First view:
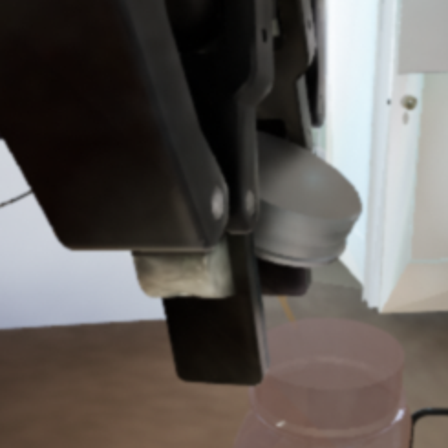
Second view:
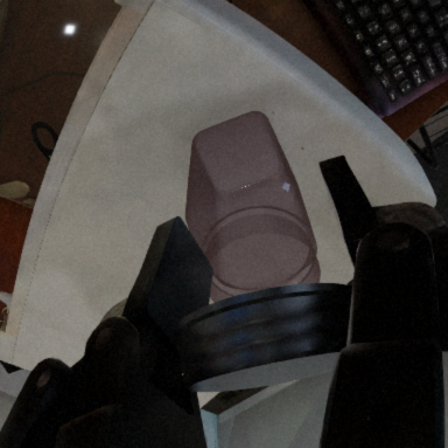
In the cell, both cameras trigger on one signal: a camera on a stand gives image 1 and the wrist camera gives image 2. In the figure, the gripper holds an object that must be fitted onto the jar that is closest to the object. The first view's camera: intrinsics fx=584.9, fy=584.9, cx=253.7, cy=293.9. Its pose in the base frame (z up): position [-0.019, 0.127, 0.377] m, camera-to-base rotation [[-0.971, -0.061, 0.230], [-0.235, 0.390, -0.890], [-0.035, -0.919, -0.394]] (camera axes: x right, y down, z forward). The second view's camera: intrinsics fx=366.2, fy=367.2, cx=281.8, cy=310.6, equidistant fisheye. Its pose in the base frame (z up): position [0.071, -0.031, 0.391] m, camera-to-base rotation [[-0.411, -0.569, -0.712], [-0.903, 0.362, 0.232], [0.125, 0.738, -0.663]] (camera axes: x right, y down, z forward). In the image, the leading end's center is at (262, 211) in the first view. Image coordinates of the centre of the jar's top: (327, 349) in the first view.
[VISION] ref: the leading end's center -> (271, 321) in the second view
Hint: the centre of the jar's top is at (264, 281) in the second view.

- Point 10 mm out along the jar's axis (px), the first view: (328, 312)
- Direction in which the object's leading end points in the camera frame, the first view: [-0.35, 0.76, 0.55]
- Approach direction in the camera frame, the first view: [0.04, 0.92, 0.39]
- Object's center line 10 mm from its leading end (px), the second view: (279, 366)
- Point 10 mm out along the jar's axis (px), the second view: (267, 304)
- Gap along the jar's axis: 32.8 mm
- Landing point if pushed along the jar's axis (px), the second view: (259, 233)
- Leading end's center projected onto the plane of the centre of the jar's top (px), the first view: (266, 331)

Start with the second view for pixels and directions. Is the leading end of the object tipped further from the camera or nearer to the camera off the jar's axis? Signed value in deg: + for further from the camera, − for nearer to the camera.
-26

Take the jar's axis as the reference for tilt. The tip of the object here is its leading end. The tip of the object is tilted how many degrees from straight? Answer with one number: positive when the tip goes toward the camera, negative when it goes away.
+26°

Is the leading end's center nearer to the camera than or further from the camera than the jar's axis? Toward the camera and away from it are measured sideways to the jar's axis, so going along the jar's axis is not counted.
Nearer

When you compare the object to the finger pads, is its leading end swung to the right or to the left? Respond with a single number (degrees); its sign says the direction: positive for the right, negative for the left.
1

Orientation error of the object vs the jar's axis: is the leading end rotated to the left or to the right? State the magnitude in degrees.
3° left

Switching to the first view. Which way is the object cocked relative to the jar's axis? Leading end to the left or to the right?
Left
